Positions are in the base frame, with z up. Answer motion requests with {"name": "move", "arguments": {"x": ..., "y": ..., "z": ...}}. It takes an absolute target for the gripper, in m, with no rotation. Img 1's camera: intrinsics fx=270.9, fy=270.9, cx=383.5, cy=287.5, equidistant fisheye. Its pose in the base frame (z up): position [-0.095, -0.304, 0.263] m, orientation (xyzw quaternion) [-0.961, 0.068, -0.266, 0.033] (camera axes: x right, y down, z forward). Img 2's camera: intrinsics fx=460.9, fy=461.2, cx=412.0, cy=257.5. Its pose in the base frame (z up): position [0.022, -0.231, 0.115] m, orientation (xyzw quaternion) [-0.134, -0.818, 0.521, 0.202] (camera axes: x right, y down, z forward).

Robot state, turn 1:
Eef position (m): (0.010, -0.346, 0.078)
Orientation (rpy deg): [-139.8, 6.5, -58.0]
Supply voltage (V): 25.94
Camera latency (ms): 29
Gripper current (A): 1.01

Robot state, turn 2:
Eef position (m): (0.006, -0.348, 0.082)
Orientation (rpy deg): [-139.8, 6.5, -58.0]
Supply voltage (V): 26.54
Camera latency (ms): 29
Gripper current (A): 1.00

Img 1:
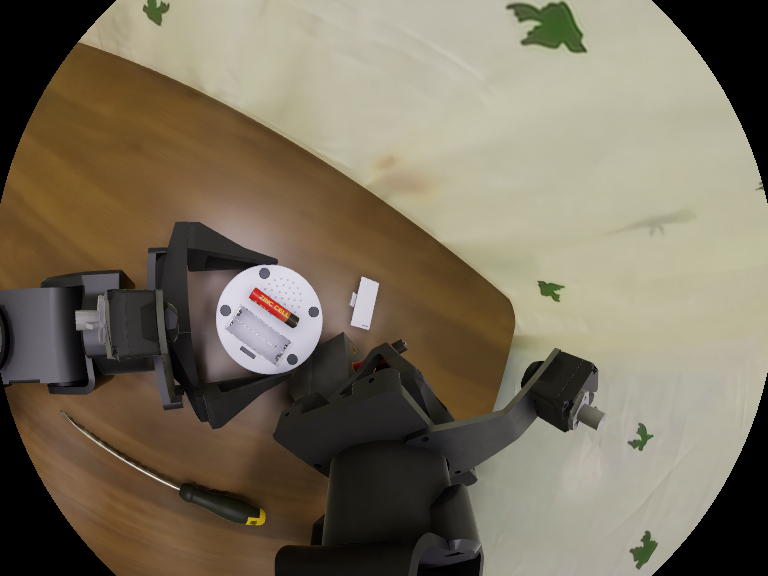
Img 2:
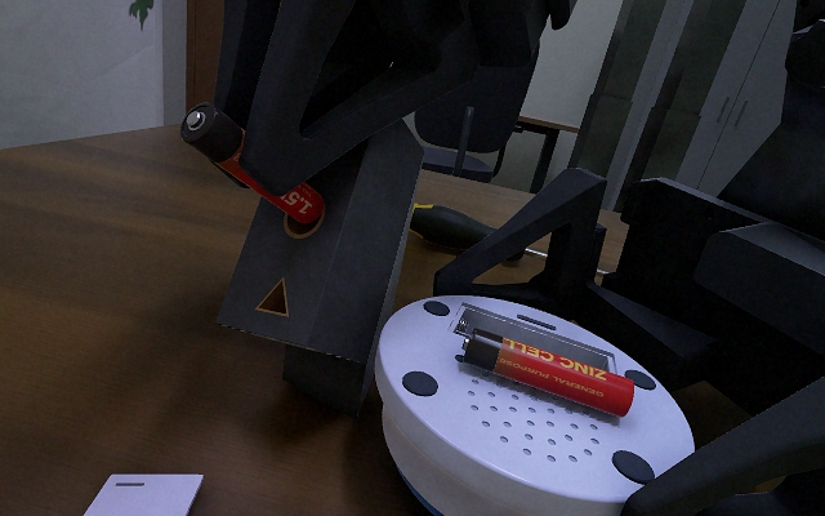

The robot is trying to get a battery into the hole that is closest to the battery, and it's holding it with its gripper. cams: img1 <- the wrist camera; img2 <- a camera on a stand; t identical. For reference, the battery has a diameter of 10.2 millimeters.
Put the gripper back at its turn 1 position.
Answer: {"name": "move", "arguments": {"x": 0.010, "y": -0.346, "z": 0.078}}

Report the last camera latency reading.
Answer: 29 ms
